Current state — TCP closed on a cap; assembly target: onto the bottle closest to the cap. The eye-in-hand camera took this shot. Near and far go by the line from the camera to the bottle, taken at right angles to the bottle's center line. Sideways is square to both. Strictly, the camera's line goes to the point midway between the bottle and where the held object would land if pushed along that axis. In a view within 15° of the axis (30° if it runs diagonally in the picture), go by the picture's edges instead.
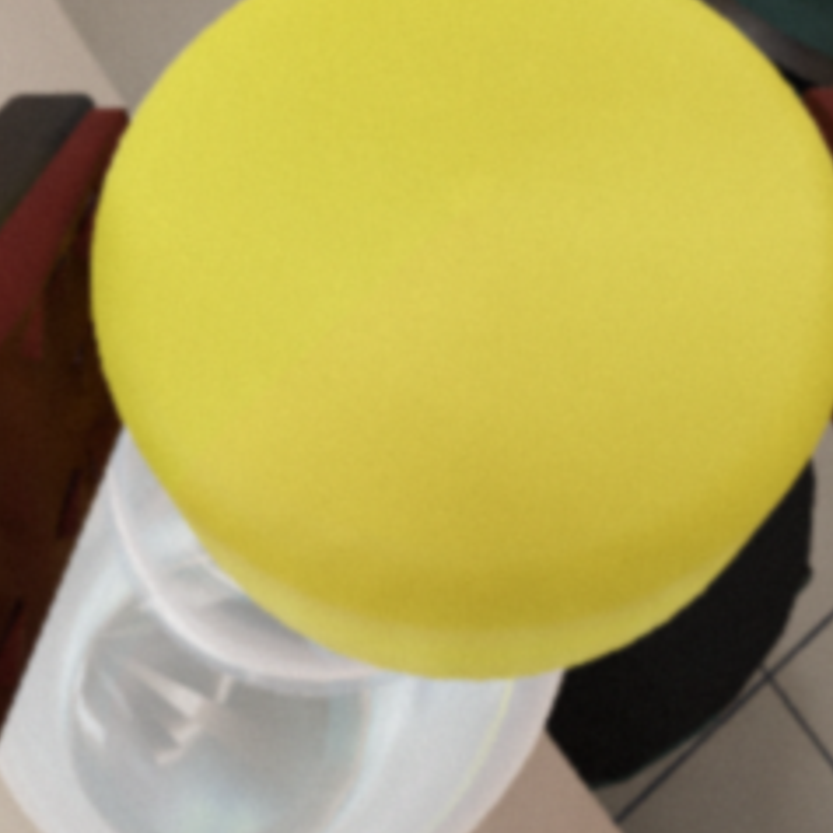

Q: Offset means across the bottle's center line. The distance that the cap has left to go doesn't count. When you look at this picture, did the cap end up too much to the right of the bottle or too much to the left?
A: right
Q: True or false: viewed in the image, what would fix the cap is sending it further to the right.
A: False
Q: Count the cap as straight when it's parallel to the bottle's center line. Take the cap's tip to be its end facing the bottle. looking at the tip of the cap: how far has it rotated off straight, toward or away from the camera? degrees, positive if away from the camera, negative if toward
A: +6°
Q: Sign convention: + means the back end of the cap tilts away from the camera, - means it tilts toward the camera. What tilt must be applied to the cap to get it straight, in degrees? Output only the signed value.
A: +6
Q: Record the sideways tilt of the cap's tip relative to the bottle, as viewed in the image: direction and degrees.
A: Right, 11°
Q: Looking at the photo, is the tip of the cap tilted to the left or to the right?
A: To the right.
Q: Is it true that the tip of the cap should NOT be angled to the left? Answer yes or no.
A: no
